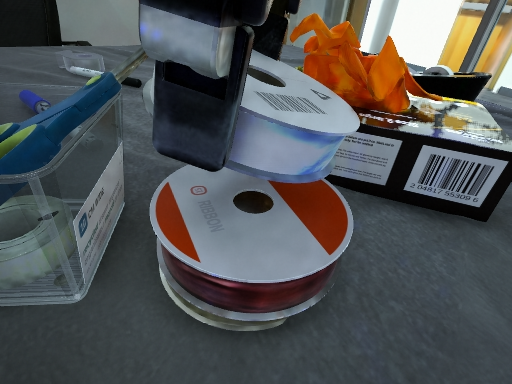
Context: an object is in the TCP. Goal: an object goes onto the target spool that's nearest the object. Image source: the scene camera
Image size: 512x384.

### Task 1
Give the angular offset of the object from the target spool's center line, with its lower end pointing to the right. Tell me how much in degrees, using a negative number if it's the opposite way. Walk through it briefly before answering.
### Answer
Lower end at [246, 120]
10 mm back along its center line: [254, 98]
If it were straight, that would be at [247, 96]
The difference has a component of 7.0 px to the right
At about 2.49 px/mm, that's 7.0 / 2.49 = 2.8 mm
Its tail end leans asin(2.8 / 10) = 16° that way, so its lower end points to the left
=> -16

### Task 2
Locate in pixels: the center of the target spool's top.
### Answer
[253, 200]

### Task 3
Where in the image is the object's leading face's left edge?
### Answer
[147, 84]

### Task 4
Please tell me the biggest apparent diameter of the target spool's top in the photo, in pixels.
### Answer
205 px

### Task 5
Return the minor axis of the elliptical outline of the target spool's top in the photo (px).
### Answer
125 px

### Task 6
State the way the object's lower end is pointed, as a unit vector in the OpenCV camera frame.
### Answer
[-0.36, 0.75, 0.55]

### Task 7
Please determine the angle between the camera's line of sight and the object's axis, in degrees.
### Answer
68 degrees

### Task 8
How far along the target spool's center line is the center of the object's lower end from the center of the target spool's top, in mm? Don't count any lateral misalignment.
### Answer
40.8 mm
